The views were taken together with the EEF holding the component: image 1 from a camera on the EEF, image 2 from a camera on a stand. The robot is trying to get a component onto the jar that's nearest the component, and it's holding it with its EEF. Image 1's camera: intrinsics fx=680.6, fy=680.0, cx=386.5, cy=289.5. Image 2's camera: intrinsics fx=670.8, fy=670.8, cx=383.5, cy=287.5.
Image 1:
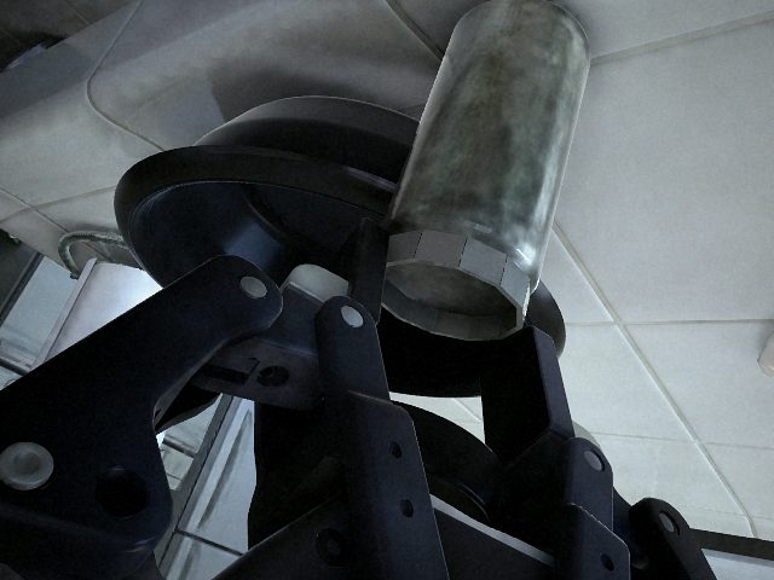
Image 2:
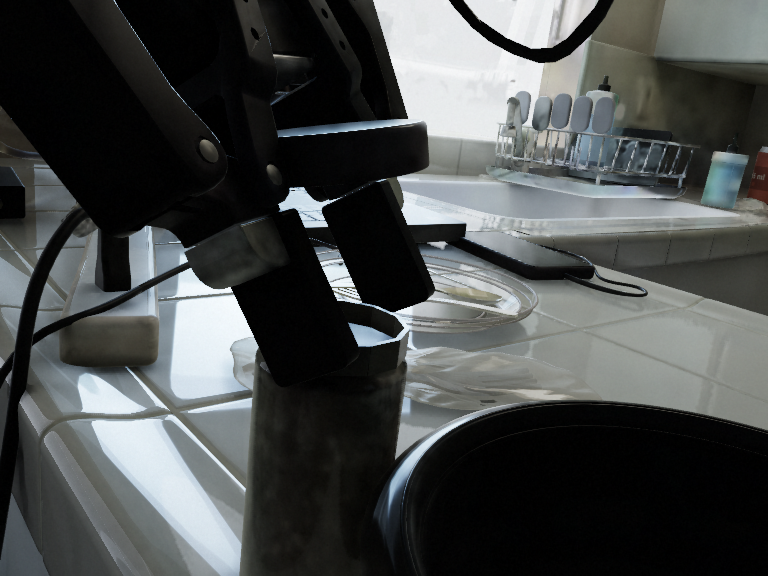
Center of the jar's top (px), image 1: (443, 303)
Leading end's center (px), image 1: (400, 454)
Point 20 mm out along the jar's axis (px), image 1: (421, 379)
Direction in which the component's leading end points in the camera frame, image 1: [0.29, -0.74, 0.60]
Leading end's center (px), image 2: (339, 173)
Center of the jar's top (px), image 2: (336, 319)
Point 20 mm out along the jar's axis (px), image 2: (344, 246)
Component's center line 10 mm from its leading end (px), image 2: (335, 132)
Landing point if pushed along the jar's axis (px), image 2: (325, 318)
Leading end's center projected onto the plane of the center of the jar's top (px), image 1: (446, 298)
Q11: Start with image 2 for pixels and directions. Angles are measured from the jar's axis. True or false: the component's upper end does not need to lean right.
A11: false
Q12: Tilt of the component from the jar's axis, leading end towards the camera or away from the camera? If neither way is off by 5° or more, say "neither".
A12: neither
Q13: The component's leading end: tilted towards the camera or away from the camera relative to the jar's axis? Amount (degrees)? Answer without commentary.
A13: 1° away
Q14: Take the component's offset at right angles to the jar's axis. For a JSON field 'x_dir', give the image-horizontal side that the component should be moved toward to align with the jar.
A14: right
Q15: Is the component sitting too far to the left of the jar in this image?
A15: Yes
